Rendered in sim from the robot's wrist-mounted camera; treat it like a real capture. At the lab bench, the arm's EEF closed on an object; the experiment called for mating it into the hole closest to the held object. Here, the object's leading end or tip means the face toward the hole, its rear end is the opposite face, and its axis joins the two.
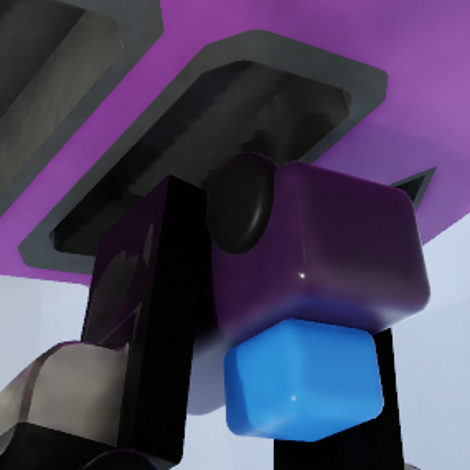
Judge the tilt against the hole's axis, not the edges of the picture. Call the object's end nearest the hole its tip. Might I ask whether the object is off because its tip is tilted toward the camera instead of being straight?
Yes

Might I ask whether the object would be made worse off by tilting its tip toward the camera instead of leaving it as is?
Yes

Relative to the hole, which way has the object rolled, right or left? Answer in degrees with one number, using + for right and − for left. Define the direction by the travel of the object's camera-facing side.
-1

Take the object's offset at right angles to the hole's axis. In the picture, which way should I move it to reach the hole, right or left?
left

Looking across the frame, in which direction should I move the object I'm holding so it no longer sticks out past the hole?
To the left.

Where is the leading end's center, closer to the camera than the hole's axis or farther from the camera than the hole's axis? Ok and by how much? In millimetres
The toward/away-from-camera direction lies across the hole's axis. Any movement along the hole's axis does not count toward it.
0 mm

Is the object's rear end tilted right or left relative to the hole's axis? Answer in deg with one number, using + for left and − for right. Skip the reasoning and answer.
+6

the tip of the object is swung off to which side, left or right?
right

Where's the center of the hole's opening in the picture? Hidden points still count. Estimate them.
(195, 176)

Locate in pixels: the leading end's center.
(237, 221)

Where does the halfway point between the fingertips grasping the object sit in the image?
(245, 252)

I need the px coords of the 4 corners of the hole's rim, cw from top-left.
(222, 51), (369, 97), (174, 267), (34, 248)

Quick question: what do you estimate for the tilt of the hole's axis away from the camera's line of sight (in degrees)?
59

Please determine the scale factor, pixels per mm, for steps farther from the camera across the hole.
3.1

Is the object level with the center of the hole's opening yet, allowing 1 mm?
no

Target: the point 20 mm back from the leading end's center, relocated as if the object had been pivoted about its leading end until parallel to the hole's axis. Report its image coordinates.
(260, 345)

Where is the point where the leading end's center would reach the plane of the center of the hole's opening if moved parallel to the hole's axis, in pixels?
(228, 170)
